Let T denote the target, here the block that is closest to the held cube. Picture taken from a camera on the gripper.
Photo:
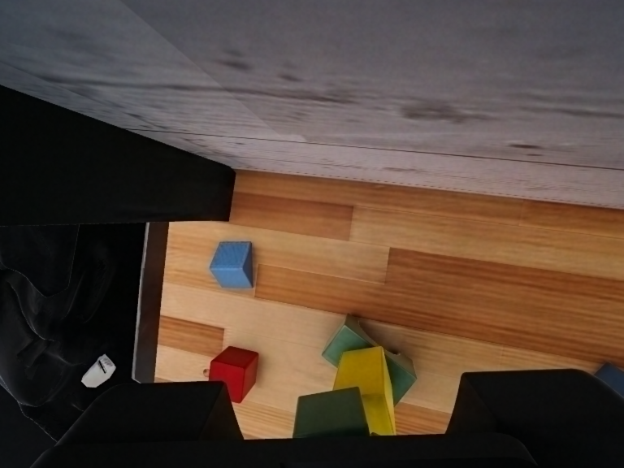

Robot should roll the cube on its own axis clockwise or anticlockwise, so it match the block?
anticlockwise
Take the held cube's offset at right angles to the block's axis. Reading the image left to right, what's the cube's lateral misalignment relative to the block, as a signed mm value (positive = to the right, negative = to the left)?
-14 mm
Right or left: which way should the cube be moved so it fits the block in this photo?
right
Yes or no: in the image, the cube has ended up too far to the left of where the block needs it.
Yes
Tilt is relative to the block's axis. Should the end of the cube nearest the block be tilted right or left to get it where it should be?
right
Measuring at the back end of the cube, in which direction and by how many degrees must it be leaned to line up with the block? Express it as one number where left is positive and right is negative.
+10°
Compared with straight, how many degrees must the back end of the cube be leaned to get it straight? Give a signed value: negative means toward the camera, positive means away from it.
+3°
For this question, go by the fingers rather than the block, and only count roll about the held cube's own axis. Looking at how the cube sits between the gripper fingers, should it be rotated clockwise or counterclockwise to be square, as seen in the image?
Clockwise
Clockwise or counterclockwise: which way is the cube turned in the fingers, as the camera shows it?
counterclockwise
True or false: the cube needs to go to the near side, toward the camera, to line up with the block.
False
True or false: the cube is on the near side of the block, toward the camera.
True
